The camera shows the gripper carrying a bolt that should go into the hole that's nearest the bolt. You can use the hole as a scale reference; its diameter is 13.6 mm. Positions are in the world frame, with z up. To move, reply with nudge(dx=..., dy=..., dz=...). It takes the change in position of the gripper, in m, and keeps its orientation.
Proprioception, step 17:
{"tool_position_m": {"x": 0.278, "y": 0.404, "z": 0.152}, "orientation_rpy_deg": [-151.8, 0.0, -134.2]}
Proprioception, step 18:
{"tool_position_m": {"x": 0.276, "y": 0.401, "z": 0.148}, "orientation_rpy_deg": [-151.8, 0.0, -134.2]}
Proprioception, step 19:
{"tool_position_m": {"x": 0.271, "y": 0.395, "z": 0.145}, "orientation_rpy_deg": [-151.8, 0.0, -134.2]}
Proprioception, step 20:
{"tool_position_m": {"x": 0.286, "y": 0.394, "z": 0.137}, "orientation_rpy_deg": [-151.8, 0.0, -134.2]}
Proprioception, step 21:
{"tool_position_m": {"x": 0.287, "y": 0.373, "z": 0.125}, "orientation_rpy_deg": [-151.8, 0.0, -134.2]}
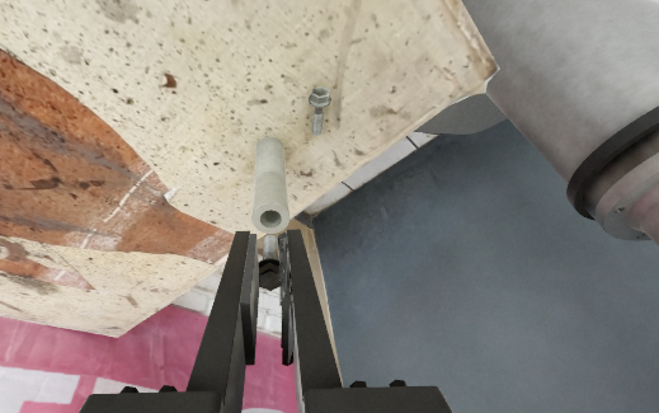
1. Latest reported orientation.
[-151.8, 0.0, -134.2]

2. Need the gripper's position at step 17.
{"x": 0.278, "y": 0.404, "z": 0.152}
